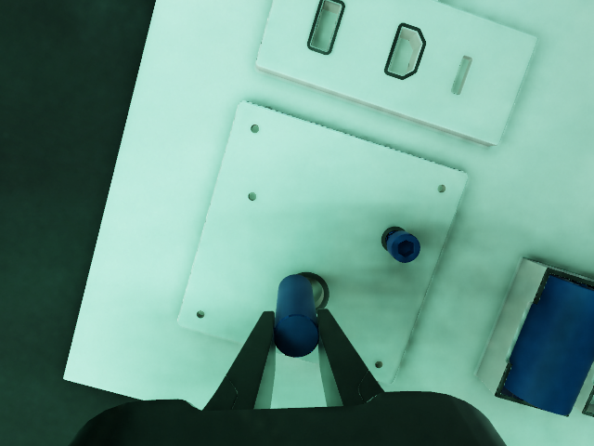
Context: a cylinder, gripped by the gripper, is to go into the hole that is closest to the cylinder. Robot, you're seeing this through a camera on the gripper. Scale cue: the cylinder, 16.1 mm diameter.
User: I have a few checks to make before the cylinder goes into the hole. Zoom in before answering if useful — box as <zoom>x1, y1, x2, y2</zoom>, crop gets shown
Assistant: <zoom>230, 270, 330, 370</zoom>
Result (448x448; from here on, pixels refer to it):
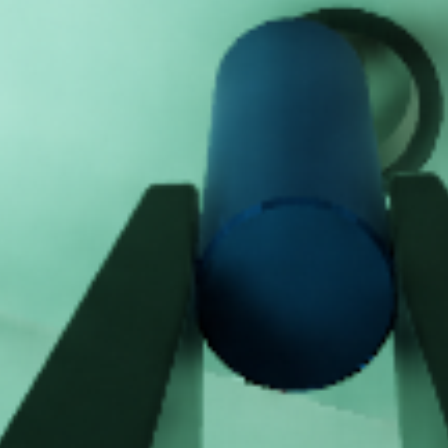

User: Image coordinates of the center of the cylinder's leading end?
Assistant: (290, 91)

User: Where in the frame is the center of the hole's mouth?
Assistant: (338, 109)

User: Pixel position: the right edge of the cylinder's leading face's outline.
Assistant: (367, 82)

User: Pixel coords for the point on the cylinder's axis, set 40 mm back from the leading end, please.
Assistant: (295, 249)

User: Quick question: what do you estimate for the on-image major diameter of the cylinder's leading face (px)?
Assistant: 154 px

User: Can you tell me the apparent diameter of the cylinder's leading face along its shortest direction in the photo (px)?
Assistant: 148 px

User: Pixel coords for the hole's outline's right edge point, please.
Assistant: (419, 99)

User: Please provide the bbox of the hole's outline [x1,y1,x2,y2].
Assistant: [259, 31, 419, 186]

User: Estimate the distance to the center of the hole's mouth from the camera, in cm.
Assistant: 19.7 cm

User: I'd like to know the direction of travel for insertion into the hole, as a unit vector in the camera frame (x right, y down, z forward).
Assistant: [-0.03, -0.15, 0.99]

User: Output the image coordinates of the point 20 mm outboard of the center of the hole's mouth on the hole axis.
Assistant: (350, 178)

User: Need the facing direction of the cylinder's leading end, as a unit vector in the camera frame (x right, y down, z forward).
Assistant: [-0.01, -0.16, 0.99]

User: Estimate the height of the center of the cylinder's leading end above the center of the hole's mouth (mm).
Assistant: 3.1 mm

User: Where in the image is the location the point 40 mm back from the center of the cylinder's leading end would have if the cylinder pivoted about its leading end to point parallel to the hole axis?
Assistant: (304, 246)

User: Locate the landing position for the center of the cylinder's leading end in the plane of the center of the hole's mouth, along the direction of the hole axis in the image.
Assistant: (290, 82)

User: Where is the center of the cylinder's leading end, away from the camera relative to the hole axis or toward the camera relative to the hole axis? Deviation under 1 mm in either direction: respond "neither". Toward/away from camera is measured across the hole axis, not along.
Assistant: Toward

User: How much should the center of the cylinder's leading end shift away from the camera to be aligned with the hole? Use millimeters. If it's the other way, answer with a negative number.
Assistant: 3.7

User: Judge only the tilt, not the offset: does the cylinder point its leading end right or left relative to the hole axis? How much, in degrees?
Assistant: Right, 1°

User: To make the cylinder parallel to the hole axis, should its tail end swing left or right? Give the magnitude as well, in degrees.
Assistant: Right, 1°

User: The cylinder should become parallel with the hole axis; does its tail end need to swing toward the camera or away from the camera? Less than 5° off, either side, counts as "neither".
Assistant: neither

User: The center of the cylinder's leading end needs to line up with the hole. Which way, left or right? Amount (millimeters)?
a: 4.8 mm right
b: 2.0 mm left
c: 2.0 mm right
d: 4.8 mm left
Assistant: a

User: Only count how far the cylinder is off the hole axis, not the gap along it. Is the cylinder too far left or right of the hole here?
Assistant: left
